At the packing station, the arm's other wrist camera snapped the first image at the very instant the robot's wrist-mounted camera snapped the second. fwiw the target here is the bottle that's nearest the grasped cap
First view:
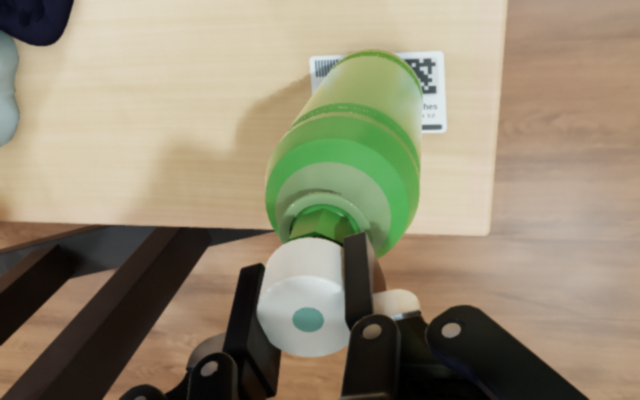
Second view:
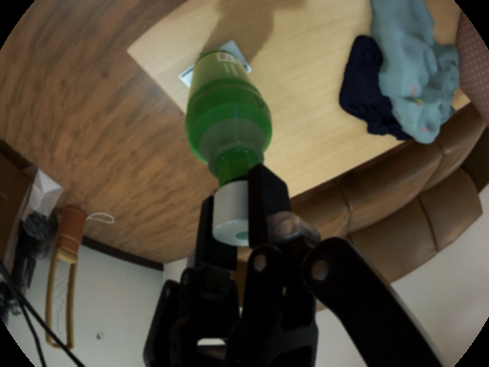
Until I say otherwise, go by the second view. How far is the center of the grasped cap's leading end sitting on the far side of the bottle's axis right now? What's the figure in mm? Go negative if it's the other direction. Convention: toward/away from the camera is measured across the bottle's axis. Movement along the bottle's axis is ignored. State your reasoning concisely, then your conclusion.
The second view: leading end at x=243, y=198, bottle at x=242, y=189
The first view: leading end at x=312, y=276, bottle at x=315, y=264
Let g be the gap along the axis, d the offset away from the second view's camera, and s the offset to the right in the second view
s ≈ -0.1 mm
In the second view it looks 4.7 mm out along the axis: 0.8 g + 0.6 d = 4.7
In the first view it looks 3.7 mm out along the axis: 0.56 g - 0.83 d - 0.03 s = 3.7
Solving: g = 6.1 mm, d = -0.3 mm
Final answer: -0.3

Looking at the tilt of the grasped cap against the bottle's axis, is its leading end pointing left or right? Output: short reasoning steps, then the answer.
Leading end at x=243, y=198
20 mm back along its center line: x=245, y=234
If it were straight, that would be at x=251, y=233
The difference has a component of 6.1 px left
At about 2.19 px/mm, that's 6.1 / 2.19 = 2.8 mm
Its tail end leans asin(2.8 / 20) = 8° that way, so its leading end points right
Final answer: right
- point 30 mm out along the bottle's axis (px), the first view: x=296, y=322
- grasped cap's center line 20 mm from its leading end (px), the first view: x=308, y=318
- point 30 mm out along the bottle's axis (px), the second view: x=253, y=241
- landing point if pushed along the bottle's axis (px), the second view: x=241, y=188
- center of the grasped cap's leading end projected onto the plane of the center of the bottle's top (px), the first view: x=315, y=265

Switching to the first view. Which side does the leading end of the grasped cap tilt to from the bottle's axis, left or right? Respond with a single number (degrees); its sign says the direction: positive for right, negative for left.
-8

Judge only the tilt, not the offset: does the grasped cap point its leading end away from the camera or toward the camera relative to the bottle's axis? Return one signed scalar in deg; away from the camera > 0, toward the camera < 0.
-1
